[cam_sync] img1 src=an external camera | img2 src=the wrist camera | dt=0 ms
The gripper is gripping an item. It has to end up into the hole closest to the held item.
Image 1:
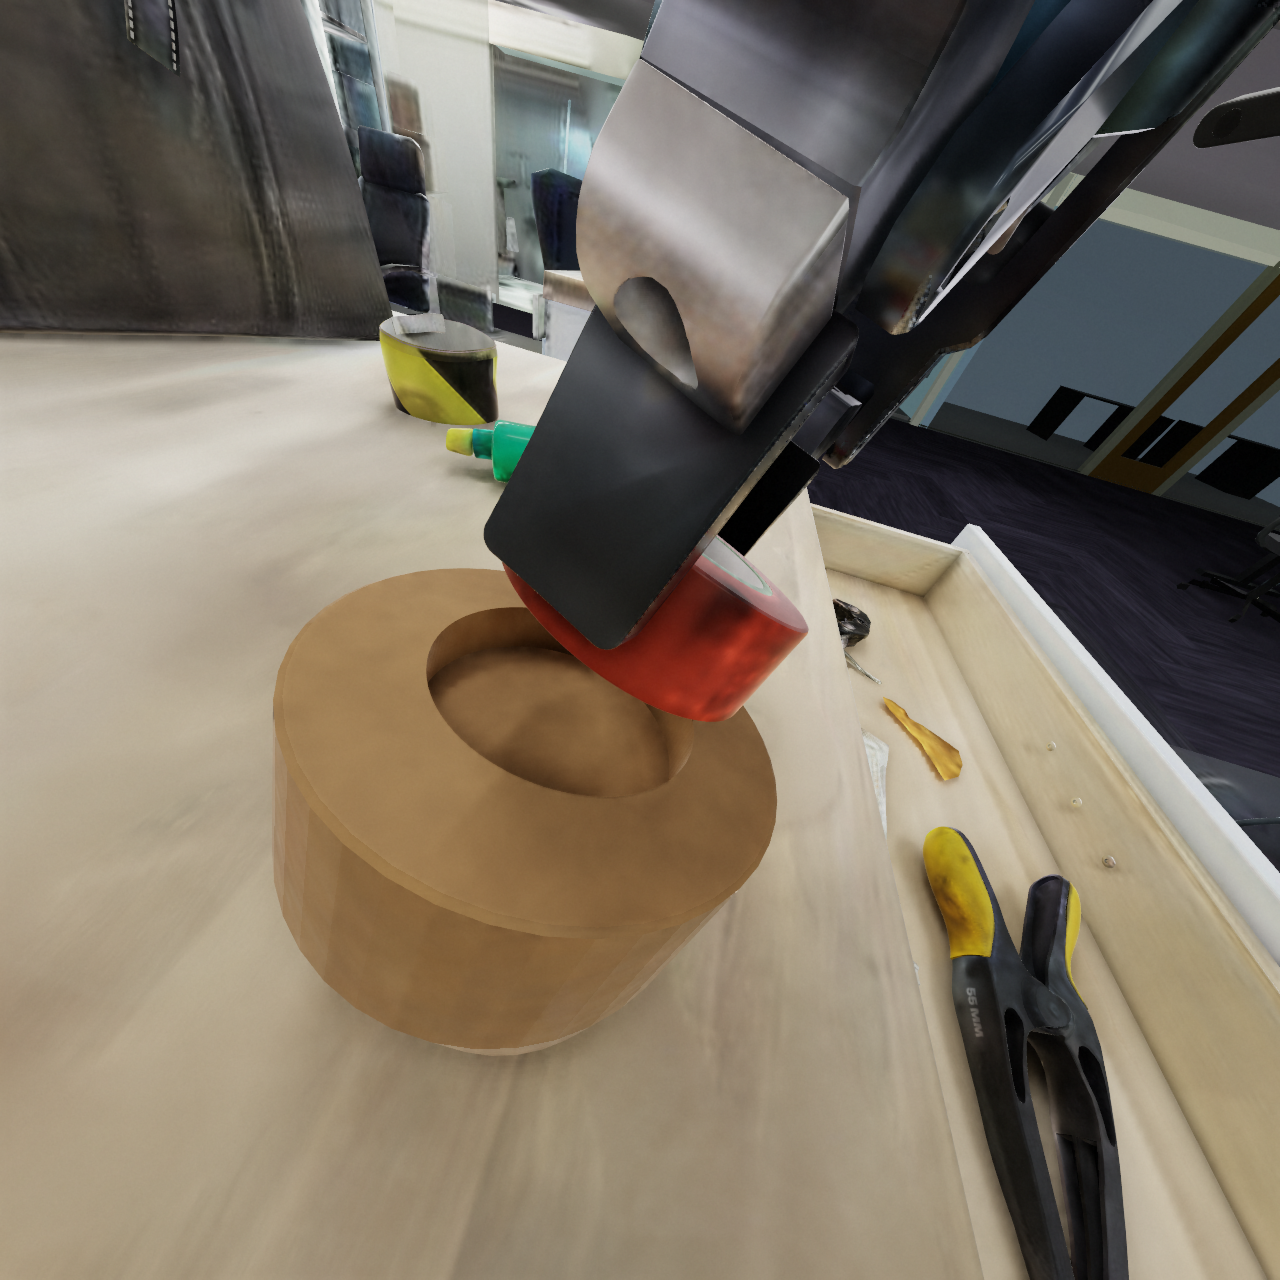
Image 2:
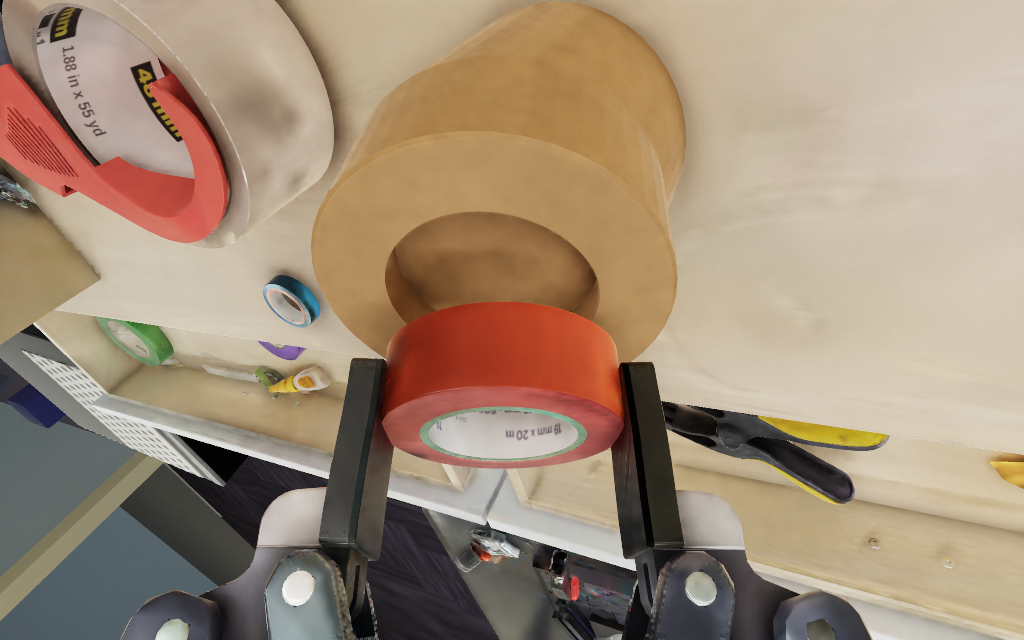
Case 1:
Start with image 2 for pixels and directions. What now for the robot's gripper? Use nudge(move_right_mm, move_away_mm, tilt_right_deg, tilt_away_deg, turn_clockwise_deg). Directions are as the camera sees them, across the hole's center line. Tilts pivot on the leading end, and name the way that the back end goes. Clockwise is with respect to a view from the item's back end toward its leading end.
nudge(-4.8, -2.7, -7, -10, 0)
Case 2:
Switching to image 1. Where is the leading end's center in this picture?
(630, 613)
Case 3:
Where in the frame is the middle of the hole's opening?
(575, 680)
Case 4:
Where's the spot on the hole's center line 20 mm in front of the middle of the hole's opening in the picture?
(612, 595)
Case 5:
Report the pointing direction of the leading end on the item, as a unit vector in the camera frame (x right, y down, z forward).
[-0.58, 0.72, 0.38]
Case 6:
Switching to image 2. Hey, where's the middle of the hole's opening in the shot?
(491, 297)
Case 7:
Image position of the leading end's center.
(502, 359)
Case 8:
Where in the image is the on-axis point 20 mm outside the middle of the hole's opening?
(480, 360)
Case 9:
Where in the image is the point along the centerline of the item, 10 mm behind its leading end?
(502, 399)
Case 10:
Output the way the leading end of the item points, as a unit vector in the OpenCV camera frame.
[-0.01, -0.86, 0.51]
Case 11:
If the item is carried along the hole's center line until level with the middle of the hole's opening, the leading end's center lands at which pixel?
(509, 307)
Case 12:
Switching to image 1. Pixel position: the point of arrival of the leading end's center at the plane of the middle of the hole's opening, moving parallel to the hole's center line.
(598, 680)
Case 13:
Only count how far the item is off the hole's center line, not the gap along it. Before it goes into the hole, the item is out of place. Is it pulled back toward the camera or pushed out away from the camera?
Pushed out
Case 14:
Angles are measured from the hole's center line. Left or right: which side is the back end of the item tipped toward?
Right
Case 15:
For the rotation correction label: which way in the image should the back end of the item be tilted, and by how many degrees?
Left, 12°
